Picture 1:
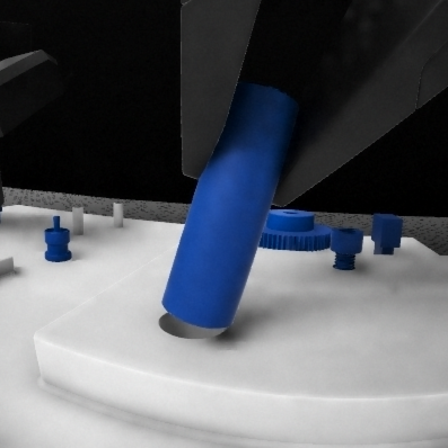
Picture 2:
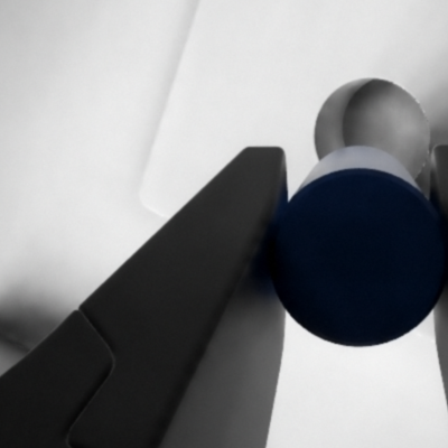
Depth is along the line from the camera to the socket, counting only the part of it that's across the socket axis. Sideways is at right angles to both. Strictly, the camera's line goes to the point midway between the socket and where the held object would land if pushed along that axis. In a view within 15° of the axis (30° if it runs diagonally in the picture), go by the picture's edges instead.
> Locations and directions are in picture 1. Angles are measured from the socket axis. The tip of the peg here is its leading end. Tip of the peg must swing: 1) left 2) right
2

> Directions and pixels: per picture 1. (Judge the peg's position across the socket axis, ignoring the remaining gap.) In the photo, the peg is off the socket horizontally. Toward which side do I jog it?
The left side

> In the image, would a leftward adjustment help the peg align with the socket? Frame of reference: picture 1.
Yes

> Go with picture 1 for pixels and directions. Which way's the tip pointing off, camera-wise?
Toward the camera.

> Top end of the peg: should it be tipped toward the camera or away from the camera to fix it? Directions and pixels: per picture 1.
toward

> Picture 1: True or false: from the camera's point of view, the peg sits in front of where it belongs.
True
